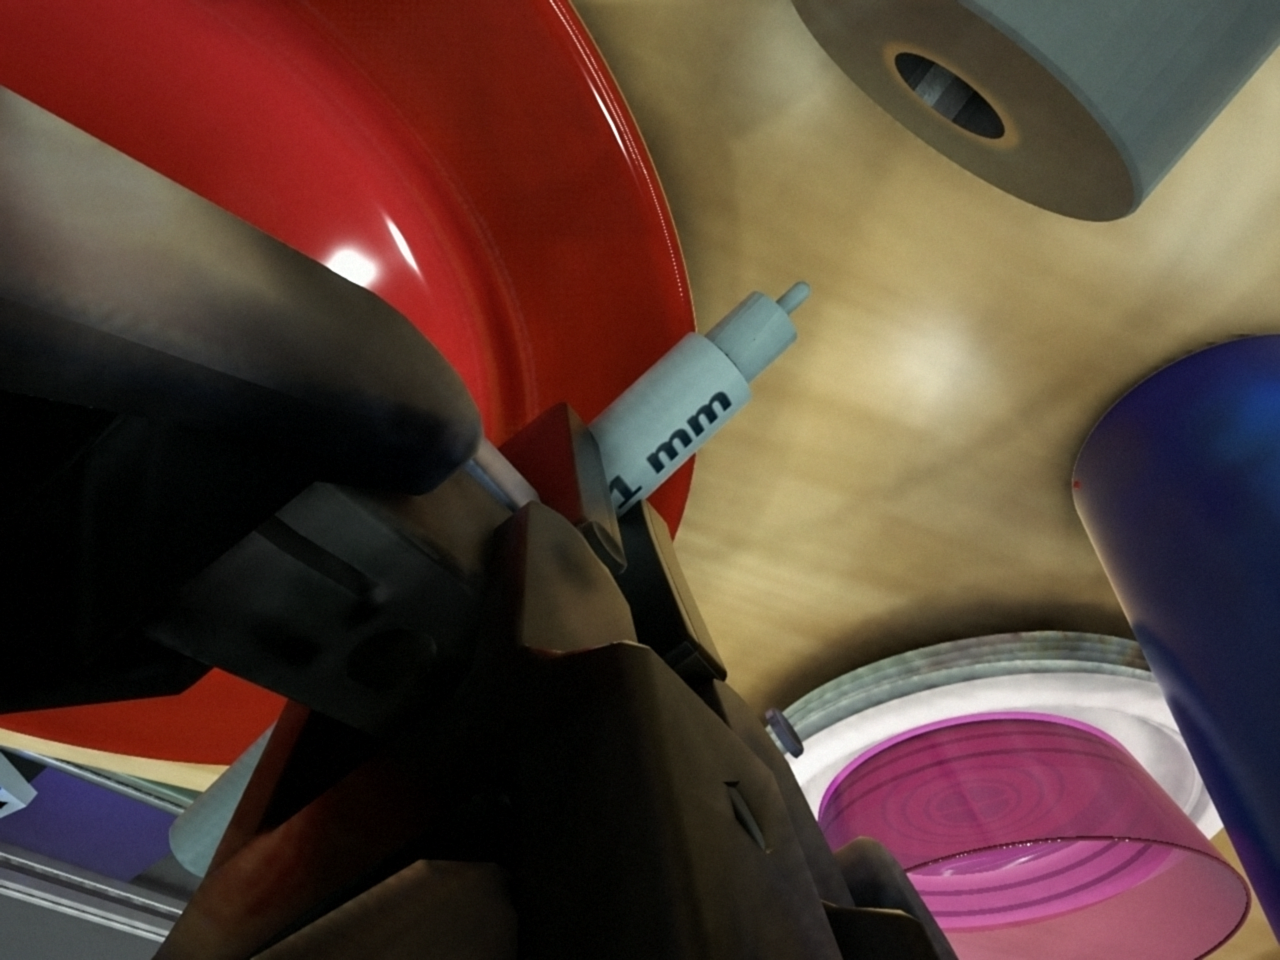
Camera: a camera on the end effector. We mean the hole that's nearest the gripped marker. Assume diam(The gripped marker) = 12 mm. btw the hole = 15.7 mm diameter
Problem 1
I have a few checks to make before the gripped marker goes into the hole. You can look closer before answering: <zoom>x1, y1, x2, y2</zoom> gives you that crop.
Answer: <zoom>580, 0, 1180, 600</zoom>
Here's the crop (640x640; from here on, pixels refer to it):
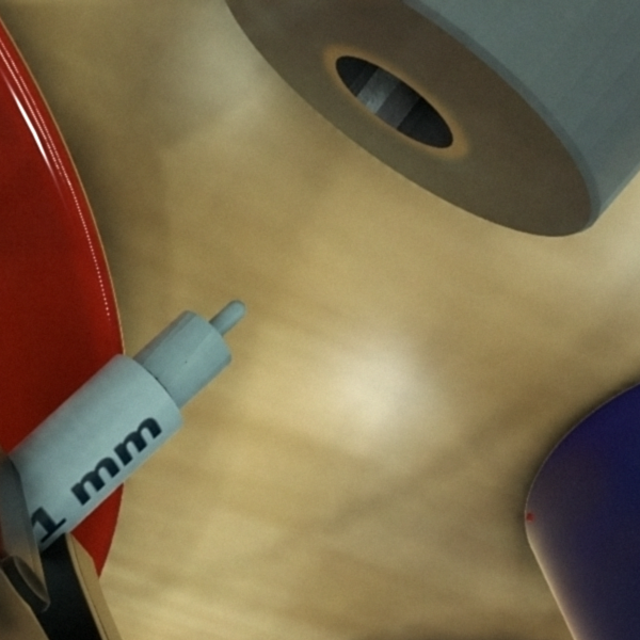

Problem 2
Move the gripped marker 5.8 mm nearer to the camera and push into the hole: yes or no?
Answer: No. Swing the gripped marker's rear end 9 deg to the right and 23 deg further from the camera, pivoting on its leading end. Then make that move, and slide it straight in.

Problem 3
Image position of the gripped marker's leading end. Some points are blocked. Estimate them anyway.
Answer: (243, 303)

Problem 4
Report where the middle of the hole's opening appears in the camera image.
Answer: (393, 103)

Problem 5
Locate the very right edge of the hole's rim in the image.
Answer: (450, 146)

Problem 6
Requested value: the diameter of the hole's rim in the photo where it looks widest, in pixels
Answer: 142

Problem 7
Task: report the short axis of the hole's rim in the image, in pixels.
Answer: 44

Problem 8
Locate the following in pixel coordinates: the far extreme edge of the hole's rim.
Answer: (380, 119)

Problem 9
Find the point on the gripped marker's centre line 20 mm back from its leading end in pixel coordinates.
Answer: (128, 409)

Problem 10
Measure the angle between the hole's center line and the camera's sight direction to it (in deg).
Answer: 75

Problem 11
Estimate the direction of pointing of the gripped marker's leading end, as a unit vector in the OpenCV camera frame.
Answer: [0.73, -0.68, 0.11]

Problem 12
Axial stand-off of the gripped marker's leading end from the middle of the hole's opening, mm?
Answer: 26.2 mm

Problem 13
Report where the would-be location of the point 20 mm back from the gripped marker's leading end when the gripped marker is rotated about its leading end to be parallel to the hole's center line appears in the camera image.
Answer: (146, 430)

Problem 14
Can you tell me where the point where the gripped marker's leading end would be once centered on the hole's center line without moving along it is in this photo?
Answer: (242, 301)

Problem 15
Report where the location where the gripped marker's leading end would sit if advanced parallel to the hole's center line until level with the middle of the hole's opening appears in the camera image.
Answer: (385, 116)
